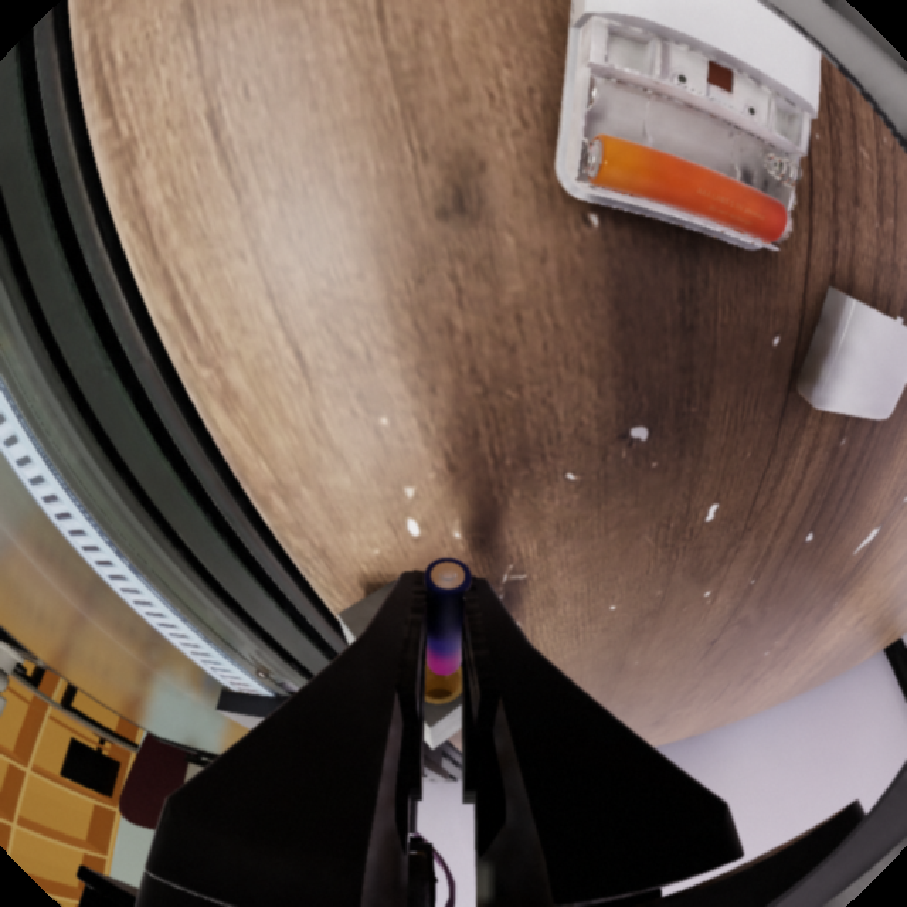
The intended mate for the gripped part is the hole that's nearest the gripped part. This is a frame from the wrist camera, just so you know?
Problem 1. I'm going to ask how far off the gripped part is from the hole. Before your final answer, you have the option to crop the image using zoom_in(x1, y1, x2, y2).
zoom_in(370, 570, 530, 730)
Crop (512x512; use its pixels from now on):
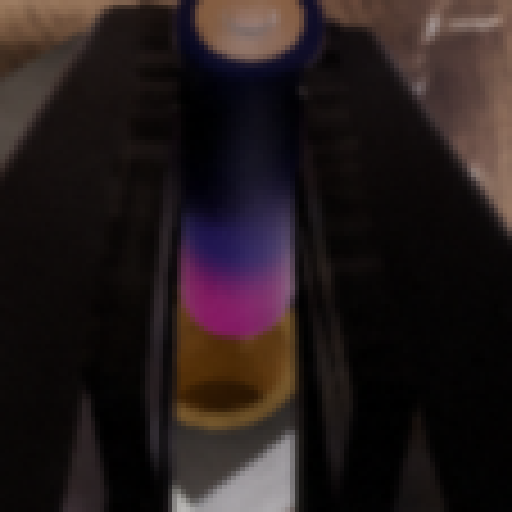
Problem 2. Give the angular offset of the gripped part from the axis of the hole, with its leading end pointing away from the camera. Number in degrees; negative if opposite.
-1
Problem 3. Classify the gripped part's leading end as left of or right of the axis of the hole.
Right
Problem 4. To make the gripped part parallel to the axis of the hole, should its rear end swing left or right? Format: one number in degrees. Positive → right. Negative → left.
-1
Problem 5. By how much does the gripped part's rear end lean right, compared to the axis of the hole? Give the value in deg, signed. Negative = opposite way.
+1
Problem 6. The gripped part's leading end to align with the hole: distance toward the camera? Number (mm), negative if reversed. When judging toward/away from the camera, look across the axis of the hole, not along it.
+2.1
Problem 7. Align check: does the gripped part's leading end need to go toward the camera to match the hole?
Yes
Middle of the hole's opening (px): [218, 349]
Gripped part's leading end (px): [236, 291]
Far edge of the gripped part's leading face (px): [235, 244]
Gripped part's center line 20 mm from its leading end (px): [241, 188]
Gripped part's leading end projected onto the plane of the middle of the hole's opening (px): [236, 330]
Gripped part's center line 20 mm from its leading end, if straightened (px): [236, 191]
